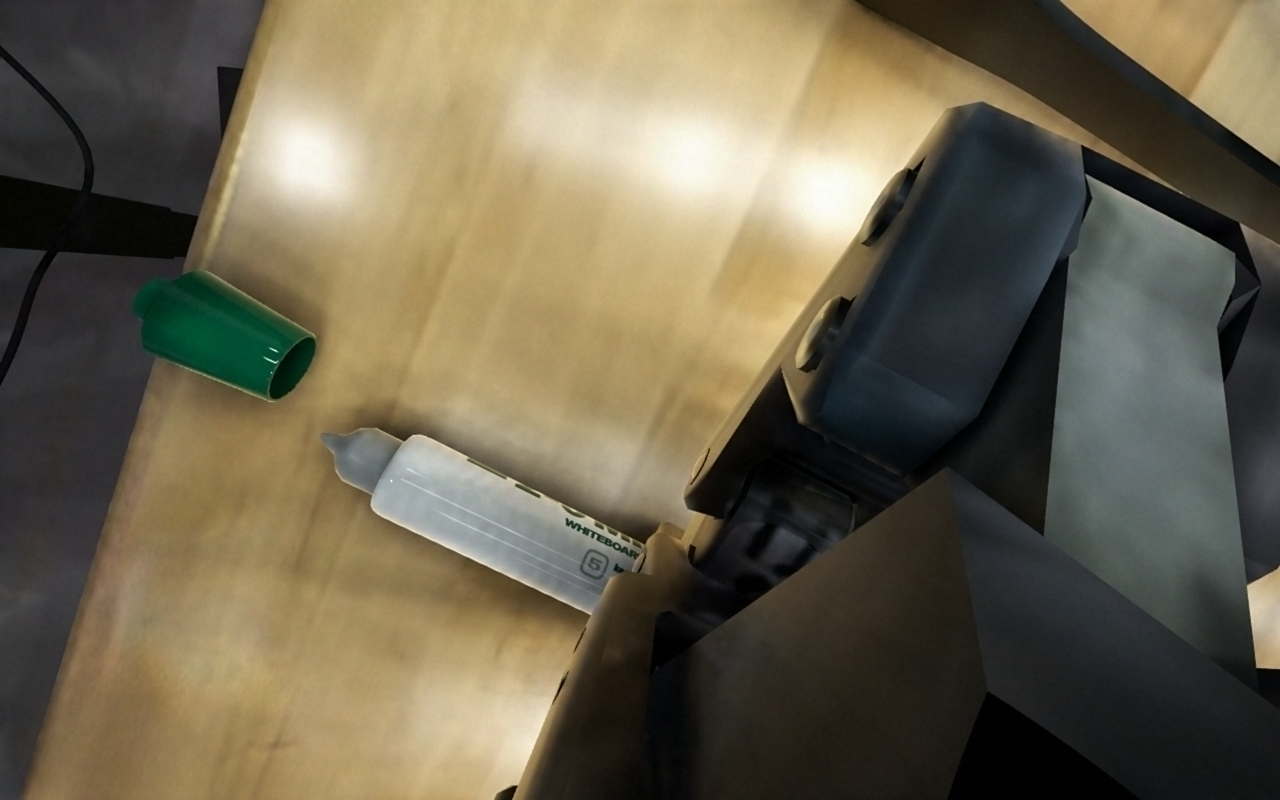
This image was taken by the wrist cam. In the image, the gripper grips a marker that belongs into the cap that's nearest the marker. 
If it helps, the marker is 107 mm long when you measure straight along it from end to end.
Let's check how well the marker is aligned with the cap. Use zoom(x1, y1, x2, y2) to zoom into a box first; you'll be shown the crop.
zoom(140, 220, 570, 650)
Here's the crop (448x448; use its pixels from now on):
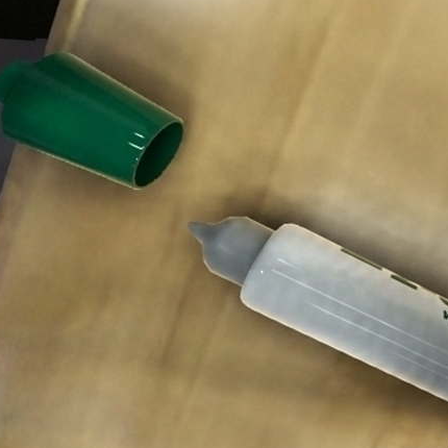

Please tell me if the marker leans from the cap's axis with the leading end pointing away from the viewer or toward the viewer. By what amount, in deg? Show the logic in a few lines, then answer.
Leading end at (188, 224)
50 mm back along its center line: (425, 338)
If it were straight, that would be at (425, 337)
The difference has a component of 0.8 px toward the viewer
At about 0.72 px/mm, that's 0.8 / 0.72 = 1.1 mm
Its back end leans asin(1.1 / 50) = 1° that way, so its leading end points away from the viewer
So: 1° away

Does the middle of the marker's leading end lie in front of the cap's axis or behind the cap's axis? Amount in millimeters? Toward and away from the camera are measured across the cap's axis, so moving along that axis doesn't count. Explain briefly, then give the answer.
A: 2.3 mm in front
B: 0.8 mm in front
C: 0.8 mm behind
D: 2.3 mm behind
Leading end at (188, 224), cap at (159, 154)
Gap along the axis ≈ 10.3 mm
Pushed straight in, it lands at (135, 198)
Its miss has a component of 4.6 px away from the viewer
Scale that way ≈ 2.01 px/mm
Offset = 4.6 / 2.01 = 2.3 mm
So: D
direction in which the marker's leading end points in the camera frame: [-0.87, -0.47, -0.15]
